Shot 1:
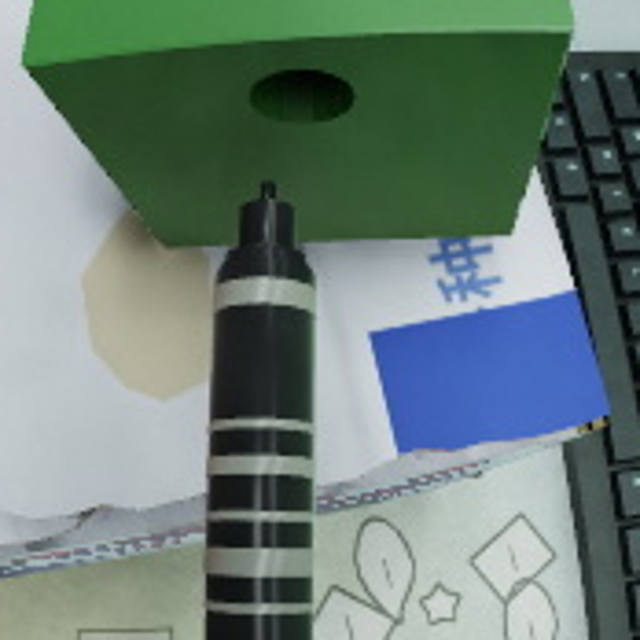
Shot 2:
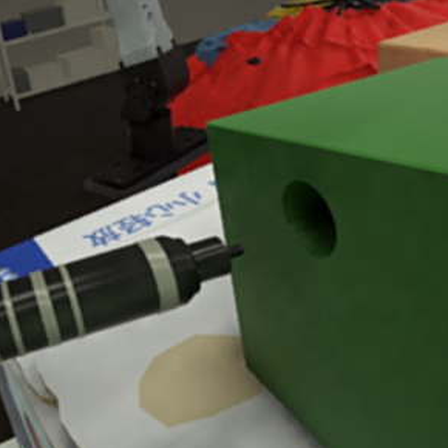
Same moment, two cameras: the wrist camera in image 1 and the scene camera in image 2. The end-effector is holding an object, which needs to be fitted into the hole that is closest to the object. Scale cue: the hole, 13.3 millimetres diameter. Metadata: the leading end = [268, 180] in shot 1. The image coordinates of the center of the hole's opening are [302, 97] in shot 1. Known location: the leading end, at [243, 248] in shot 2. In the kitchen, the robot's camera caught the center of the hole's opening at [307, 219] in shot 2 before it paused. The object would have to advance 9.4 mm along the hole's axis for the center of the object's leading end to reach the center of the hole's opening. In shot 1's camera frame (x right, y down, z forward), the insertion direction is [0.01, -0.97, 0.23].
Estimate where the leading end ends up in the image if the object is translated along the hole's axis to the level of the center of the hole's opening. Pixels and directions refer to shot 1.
[269, 116]

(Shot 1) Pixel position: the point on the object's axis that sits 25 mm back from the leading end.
[263, 375]

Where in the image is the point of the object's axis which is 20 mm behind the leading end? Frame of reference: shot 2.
[135, 281]

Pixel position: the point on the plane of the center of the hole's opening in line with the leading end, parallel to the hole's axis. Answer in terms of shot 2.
[292, 233]

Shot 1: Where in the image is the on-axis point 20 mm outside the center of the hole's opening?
[300, 245]

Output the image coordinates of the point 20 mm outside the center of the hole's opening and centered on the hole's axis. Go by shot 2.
[195, 253]

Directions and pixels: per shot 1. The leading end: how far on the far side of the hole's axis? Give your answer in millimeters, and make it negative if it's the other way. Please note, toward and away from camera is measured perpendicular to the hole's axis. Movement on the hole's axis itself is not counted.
4.8

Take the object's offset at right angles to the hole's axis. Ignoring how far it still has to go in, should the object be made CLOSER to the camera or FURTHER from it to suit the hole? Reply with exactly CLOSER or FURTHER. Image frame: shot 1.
CLOSER

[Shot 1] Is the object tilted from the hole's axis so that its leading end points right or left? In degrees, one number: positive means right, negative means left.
0

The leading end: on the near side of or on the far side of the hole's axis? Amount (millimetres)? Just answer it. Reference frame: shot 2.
6.1 mm to the far side
